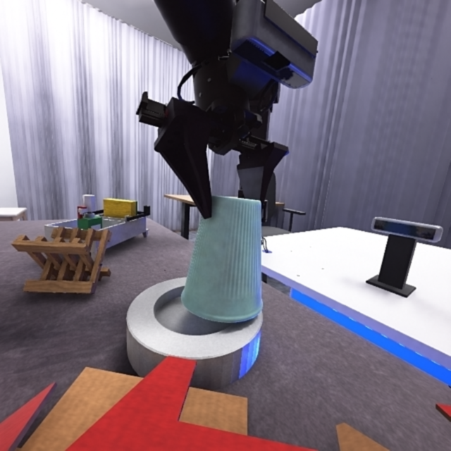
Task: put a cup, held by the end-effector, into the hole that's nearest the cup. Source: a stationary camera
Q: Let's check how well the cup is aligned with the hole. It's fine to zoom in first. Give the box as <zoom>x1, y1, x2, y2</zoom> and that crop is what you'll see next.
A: <zoom>90, 120, 320, 350</zoom>
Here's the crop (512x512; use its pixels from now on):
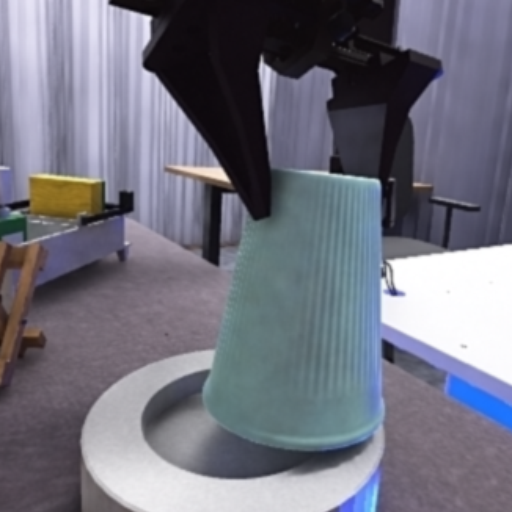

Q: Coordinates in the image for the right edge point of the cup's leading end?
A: (382, 405)

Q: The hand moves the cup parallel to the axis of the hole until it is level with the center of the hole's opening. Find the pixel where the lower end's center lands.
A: (292, 409)

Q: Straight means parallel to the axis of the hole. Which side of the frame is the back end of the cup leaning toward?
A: Right

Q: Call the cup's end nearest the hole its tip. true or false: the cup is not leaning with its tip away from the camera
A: true

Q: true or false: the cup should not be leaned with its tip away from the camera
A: false

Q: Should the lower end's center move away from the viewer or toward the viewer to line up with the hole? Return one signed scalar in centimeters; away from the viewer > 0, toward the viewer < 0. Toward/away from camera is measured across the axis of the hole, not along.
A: -0.43
